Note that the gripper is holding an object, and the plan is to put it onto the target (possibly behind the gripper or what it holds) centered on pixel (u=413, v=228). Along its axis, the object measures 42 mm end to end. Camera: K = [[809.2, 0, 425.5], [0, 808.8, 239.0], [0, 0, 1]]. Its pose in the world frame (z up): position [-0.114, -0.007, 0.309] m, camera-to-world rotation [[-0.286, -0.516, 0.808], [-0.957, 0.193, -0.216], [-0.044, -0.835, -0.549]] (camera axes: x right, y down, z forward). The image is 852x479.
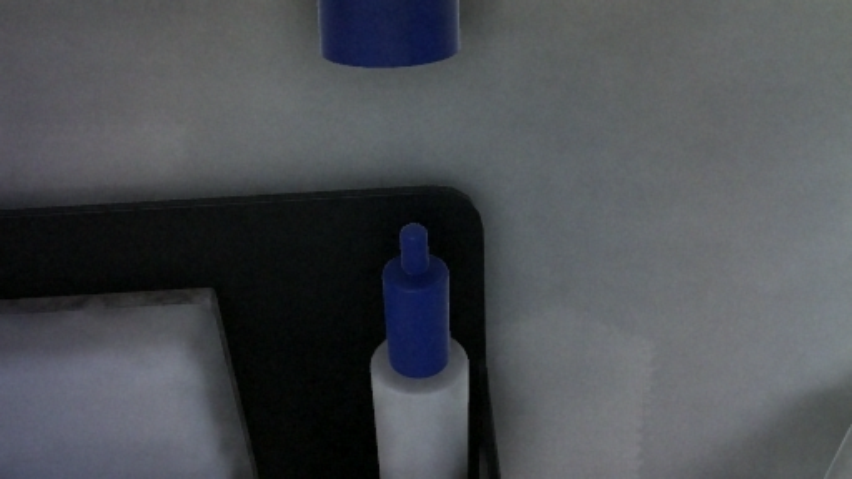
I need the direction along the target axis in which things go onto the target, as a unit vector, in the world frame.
[0.00, 0.00, -1.00]

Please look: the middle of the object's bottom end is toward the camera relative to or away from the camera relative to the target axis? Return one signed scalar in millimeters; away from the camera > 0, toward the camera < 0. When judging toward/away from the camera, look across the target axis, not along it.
-2.4

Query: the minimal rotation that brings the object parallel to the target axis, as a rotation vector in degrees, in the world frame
[-3, -5, 0]

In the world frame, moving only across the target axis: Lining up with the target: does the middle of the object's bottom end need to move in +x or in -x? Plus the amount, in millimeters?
+x, 1.9 mm

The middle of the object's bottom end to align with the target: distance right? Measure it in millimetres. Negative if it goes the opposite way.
+1.6

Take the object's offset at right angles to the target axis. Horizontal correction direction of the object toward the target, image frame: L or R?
R

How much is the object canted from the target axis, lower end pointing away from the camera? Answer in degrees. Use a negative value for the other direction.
-6

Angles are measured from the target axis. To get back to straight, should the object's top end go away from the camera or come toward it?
Toward

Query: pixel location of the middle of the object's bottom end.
(390, 49)

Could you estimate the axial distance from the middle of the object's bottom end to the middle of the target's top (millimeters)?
30.7 mm

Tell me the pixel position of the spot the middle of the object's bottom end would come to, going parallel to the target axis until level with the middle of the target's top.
(403, 237)
